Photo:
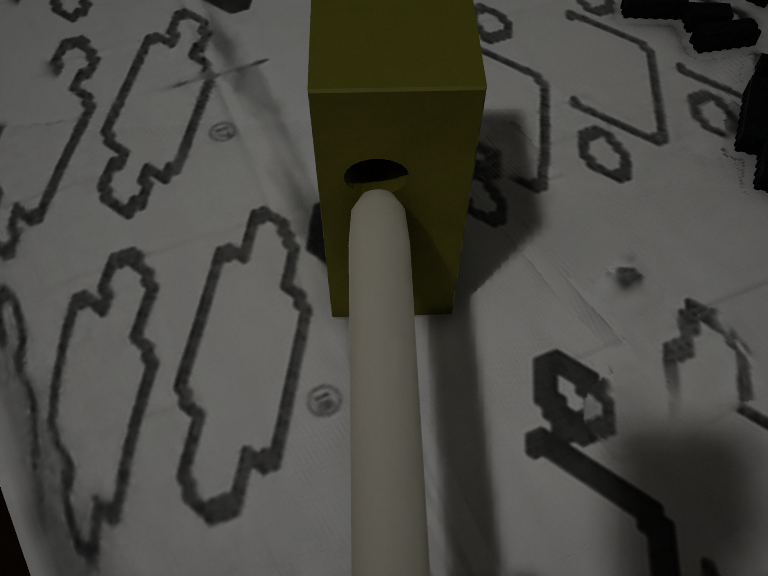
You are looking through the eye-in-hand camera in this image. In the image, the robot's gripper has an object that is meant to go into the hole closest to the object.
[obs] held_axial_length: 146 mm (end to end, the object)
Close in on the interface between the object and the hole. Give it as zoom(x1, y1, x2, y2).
zoom(250, 110, 530, 390)
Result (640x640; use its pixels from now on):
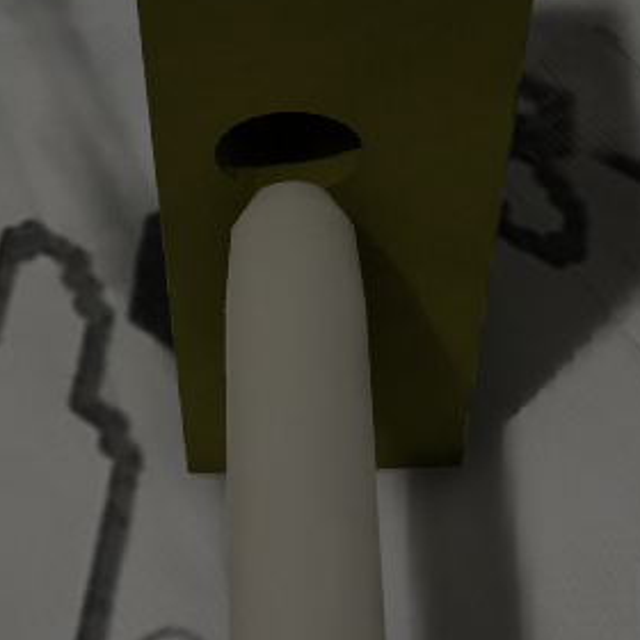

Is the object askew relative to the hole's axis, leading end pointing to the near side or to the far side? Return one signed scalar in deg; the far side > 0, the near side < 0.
1

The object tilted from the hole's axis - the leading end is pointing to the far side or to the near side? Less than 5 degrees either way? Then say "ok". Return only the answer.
ok

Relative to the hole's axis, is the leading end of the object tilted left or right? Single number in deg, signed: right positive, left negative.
0

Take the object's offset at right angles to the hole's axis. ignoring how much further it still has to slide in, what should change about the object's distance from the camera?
make it closer

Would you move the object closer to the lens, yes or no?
Yes
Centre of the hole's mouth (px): [289, 153]
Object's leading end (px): [291, 199]
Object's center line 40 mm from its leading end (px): [306, 583]
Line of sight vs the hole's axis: 48 degrees
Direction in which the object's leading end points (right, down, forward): [-0.03, -0.82, 0.57]
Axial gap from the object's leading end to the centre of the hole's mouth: 2.8 mm
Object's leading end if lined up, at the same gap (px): [290, 176]
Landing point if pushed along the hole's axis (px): [290, 176]
